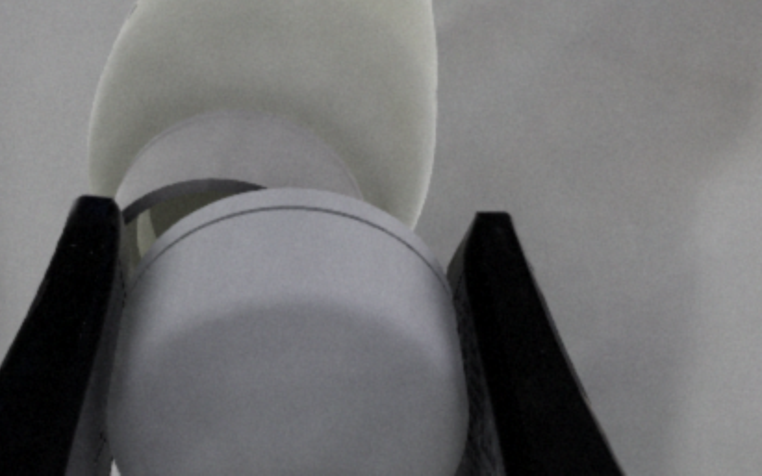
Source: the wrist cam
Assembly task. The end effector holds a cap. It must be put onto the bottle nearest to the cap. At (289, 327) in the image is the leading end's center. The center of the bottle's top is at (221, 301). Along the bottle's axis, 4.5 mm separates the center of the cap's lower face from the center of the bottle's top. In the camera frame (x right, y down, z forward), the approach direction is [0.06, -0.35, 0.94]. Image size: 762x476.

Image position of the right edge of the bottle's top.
(357, 329)
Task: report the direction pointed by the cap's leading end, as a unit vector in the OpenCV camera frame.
[-0.03, -0.44, 0.90]
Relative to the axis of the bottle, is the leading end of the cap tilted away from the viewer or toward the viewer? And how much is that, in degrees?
Toward, 5°
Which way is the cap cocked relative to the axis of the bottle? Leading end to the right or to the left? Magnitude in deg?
Left, 6°
